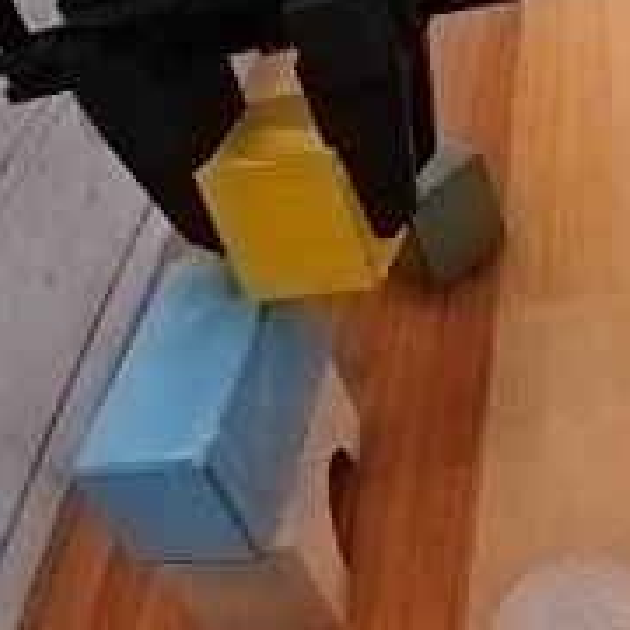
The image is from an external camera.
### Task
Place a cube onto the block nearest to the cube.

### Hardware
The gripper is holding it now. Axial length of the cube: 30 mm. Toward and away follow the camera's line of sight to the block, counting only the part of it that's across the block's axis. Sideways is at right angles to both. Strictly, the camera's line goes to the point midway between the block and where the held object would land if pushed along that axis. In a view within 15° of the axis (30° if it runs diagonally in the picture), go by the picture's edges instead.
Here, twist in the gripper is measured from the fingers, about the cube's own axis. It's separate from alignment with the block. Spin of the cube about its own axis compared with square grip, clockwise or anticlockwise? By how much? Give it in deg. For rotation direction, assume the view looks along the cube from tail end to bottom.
0°

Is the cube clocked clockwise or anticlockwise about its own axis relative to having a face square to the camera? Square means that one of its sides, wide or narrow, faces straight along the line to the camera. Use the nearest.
Clockwise

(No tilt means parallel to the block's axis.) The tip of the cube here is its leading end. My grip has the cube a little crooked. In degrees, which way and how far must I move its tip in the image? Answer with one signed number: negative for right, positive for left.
-3°

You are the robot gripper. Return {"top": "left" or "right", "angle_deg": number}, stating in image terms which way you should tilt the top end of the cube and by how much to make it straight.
{"top": "left", "angle_deg": 3}

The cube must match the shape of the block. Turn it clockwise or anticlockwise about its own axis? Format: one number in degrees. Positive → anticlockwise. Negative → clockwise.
0
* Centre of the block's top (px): [183, 349]
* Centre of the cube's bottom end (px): [333, 255]
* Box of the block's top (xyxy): [65, 241, 291, 470]
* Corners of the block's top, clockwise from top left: [168, 258], [291, 241], [204, 463], [65, 470]
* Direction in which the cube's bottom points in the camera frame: [0.28, 0.77, 0.58]
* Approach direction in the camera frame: [0.30, 0.70, 0.64]
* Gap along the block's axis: 3.4 mm
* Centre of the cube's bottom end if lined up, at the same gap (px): [176, 337]
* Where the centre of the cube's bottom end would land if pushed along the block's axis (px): [339, 269]
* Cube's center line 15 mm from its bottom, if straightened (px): [307, 194]
